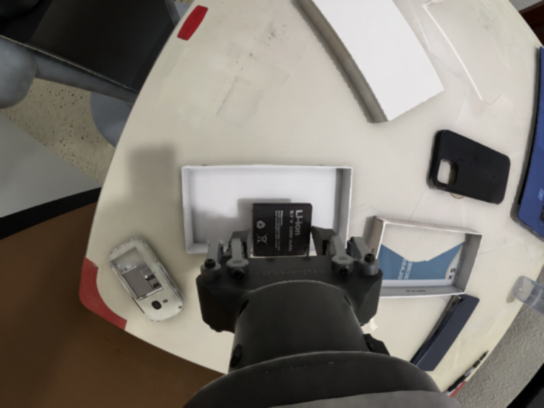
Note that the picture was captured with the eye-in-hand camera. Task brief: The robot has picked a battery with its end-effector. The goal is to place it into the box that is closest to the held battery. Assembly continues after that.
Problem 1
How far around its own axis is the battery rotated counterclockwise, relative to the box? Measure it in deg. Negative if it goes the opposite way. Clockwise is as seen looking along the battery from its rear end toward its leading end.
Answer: 0
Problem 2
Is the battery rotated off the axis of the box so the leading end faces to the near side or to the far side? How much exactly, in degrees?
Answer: near side, 6°
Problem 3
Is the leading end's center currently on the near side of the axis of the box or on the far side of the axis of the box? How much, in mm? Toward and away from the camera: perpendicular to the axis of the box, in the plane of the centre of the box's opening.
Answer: far side, 17.7 mm
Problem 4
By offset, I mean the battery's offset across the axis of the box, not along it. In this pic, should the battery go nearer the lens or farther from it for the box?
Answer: Nearer
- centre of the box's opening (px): (267, 211)
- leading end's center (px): (281, 229)
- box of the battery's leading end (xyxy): [251, 201, 311, 253]
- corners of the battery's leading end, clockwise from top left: (251, 201), (311, 202), (308, 253), (252, 253)
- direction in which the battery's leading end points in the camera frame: [-0.01, -0.30, 0.95]
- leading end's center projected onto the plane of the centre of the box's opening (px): (280, 226)
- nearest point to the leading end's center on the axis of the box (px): (268, 213)
